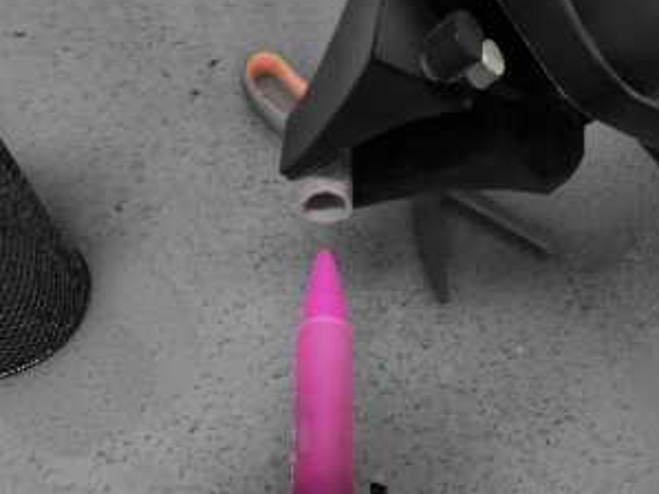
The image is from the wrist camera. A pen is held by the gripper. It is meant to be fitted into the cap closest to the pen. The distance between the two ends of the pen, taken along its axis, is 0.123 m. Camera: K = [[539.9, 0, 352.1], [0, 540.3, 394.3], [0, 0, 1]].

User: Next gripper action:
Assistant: It's lined up and straight, so push it straight in.
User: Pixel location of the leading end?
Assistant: (324, 250)
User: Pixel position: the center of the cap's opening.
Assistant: (325, 207)
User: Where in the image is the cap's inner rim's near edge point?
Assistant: (325, 192)
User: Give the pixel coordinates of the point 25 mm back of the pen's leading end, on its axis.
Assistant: (324, 329)
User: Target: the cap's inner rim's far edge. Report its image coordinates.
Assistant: (325, 221)
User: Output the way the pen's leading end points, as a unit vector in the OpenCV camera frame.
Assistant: [-0.01, -0.94, 0.35]
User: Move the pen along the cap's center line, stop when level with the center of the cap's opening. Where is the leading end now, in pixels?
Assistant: (324, 206)
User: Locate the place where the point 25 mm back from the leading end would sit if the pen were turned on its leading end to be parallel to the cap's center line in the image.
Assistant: (324, 329)
